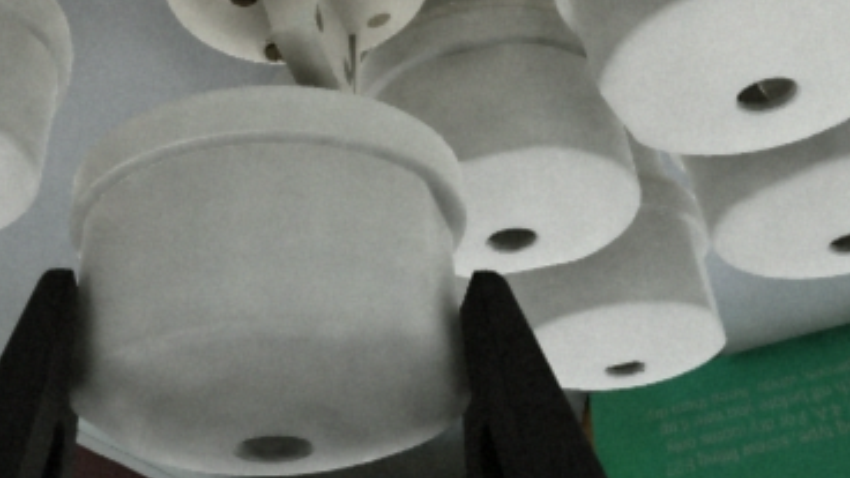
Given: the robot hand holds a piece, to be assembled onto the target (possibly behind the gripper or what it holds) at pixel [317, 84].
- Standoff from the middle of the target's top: 18.3 mm
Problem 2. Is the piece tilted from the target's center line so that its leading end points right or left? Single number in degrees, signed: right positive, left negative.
-0.3
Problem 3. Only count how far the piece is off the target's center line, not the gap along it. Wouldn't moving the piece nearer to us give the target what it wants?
No
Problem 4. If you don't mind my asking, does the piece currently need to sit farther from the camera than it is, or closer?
farther
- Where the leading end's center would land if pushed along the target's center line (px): (266, 81)
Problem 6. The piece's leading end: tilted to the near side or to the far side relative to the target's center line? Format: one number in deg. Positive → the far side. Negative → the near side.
-0.6
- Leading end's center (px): (268, 195)
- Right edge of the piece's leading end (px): (460, 187)
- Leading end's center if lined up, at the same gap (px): (324, 197)
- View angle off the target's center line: 54.3°
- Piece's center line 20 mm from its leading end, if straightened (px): (271, 347)
